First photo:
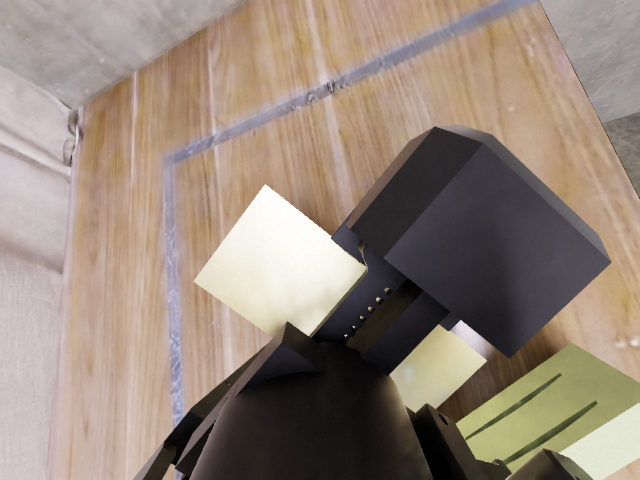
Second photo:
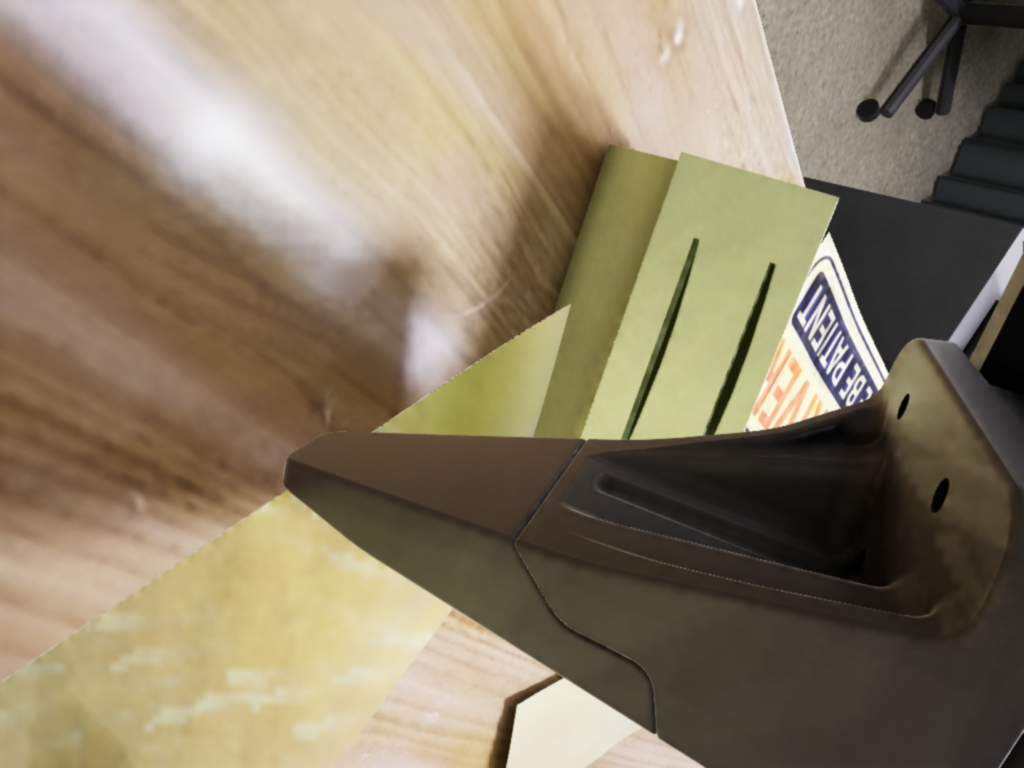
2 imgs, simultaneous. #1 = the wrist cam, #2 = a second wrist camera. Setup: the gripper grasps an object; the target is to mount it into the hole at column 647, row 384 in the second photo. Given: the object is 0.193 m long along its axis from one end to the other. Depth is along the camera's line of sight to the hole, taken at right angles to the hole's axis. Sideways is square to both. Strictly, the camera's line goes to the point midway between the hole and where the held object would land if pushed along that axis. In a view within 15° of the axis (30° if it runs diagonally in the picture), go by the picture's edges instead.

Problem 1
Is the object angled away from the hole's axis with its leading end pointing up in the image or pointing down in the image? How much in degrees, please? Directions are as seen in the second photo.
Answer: 8 degrees up

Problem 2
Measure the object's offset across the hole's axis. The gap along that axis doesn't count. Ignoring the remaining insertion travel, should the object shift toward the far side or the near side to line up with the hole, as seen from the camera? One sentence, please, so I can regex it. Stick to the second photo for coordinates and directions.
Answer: It should shift toward the near side.

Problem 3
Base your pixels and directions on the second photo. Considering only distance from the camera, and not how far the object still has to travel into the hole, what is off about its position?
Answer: It is too far from the camera
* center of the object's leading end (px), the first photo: (446, 398)
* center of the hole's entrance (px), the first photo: (503, 414)
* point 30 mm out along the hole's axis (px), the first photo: (472, 381)
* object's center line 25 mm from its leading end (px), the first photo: (421, 379)
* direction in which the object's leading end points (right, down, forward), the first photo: [0.78, 0.61, 0.11]
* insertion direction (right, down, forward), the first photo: [0.69, 0.72, 0.07]
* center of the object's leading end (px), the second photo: (532, 435)
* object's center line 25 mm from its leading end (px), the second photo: (501, 467)
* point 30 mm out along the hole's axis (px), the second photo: (623, 400)
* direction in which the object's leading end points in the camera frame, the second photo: [0.33, -0.27, 0.90]
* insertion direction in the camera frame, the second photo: [0.35, -0.13, 0.93]
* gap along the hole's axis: 6.8 mm
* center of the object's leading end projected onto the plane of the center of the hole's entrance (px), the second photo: (539, 431)
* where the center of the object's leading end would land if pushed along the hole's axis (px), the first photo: (452, 405)

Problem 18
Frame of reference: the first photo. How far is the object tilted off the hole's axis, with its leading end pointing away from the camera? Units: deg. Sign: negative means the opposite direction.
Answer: 2

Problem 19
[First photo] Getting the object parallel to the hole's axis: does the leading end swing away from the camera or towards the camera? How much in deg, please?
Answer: 2 degrees towards
